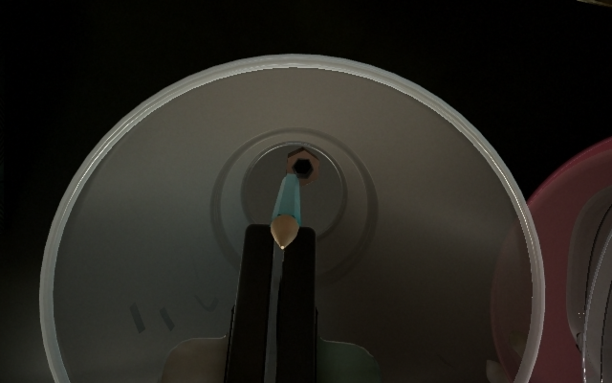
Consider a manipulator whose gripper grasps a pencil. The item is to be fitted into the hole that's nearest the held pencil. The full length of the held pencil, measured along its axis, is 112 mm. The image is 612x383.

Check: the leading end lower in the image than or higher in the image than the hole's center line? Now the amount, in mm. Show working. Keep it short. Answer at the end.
Leading end at (290, 181), hole at (302, 168)
Gap along the axis ≈ 26.0 mm
Pushed straight in, it lands at (291, 174)
Its miss has a component of 6.2 px toward the bottom of the picture
Scale that way ≈ 2.09 px/mm
Offset = 6.2 / 2.09 = 3.0 mm
So: Lower, 3.0 mm
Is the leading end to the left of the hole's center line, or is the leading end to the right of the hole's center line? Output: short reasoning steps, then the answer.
Leading end at (290, 181), hole at (302, 168)
Gap along the axis ≈ 26.0 mm
Pushed straight in, it lands at (291, 174)
Its miss has a component of 11.8 px to the left
Scale that way ≈ 2.1 px/mm
Offset = 11.8 / 2.1 = 5.6 mm
So: Left
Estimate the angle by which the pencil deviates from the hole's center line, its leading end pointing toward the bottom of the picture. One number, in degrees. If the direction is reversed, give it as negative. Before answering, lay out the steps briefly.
Leading end at (290, 181)
50 mm back along its center line: (289, 203)
If it were straight, that would be at (290, 199)
The difference has a component of 3.8 px toward the bottom of the picture
At about 3.1 px/mm, that's 3.8 / 3.1 = 1.2 mm
Its rear end leans asin(1.2 / 50) = 1° that way, so its leading end points toward the top of the picture
So: -1
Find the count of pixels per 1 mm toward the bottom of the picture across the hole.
2.1
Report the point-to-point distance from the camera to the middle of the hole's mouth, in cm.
22.7 cm
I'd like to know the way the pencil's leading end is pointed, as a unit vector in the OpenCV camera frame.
[-0.03, -0.16, 0.99]
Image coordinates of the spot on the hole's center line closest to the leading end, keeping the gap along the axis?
(304, 174)
